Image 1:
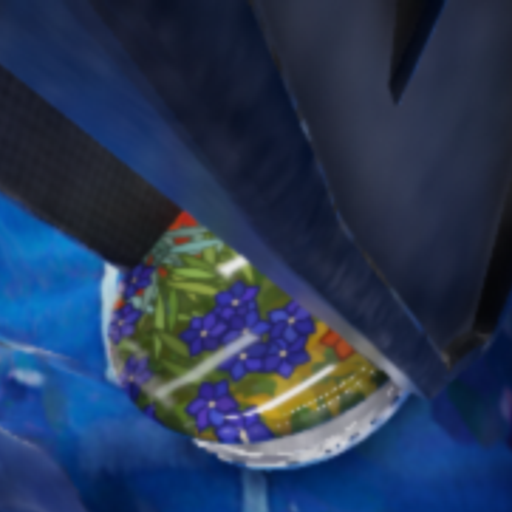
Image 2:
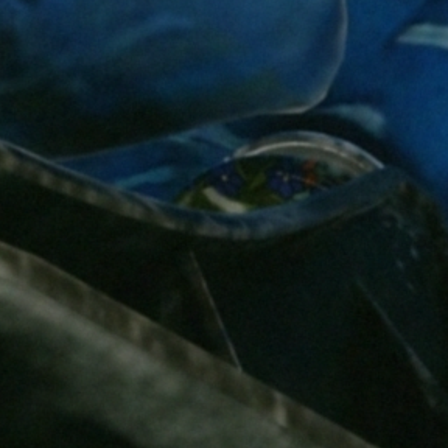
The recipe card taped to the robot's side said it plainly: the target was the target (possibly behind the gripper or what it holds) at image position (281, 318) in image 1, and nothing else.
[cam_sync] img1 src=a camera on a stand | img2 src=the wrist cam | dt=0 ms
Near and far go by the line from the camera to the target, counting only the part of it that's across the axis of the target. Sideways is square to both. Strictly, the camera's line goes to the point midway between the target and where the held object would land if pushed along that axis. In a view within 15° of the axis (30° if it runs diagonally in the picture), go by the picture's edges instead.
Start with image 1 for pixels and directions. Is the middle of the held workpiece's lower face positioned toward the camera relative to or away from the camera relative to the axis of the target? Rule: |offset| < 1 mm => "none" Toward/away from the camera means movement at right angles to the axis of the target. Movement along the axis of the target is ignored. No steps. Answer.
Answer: none
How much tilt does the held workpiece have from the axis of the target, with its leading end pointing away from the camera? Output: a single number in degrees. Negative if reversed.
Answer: -5
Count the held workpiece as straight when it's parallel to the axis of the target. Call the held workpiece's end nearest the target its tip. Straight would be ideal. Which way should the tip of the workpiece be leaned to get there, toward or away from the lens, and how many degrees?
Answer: Away from the lens, 5°
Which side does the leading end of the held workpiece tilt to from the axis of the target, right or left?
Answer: Left
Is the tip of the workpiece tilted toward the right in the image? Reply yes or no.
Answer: no
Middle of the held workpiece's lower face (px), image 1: (265, 297)
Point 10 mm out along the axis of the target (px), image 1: (248, 283)
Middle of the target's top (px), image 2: (303, 258)
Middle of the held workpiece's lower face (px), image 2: (285, 274)
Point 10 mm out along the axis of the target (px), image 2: (278, 278)
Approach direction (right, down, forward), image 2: [0.46, -0.31, 0.83]
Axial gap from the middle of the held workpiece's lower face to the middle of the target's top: 6 mm
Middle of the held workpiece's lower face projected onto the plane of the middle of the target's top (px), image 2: (301, 261)
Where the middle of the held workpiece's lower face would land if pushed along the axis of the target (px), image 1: (285, 318)
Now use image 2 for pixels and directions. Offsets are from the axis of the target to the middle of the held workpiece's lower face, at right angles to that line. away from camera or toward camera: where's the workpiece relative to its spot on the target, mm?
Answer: away from camera, 1 mm
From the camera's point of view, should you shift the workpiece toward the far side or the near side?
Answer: The near side
